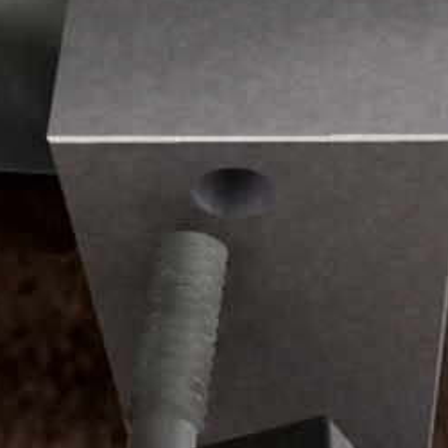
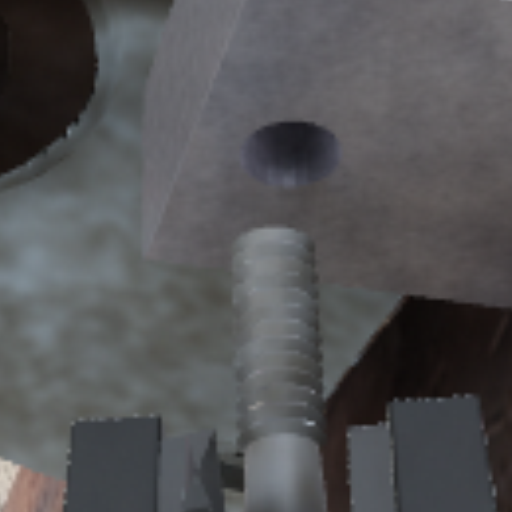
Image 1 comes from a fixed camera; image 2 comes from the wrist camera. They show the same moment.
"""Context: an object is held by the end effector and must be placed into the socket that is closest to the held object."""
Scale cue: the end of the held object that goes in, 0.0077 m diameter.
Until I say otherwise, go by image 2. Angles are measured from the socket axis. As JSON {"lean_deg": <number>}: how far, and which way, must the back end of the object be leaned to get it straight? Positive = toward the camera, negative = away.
{"lean_deg": 4}

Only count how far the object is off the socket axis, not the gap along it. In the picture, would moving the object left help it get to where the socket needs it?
No

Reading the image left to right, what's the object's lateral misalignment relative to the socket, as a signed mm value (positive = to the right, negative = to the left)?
-2.1 mm

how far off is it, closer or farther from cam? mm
farther, 3.9 mm

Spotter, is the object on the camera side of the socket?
No
